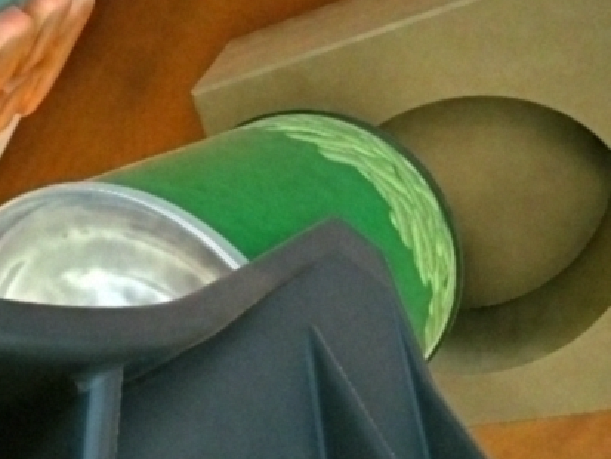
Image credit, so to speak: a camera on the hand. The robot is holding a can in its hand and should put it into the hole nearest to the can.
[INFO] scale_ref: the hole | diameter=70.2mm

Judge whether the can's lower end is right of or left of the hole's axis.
left

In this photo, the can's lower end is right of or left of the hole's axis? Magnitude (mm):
34 mm left

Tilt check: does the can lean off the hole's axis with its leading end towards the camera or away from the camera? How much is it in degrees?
10° away

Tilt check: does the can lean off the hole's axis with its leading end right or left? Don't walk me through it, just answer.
right
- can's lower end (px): [304, 264]
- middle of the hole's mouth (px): [461, 248]
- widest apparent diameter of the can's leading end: 306 px
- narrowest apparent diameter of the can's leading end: 278 px
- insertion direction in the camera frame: [0.28, -0.54, 0.79]
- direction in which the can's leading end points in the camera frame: [0.54, -0.35, 0.77]
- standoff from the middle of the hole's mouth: 14 mm
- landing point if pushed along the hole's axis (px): [311, 237]
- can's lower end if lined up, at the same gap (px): [463, 278]
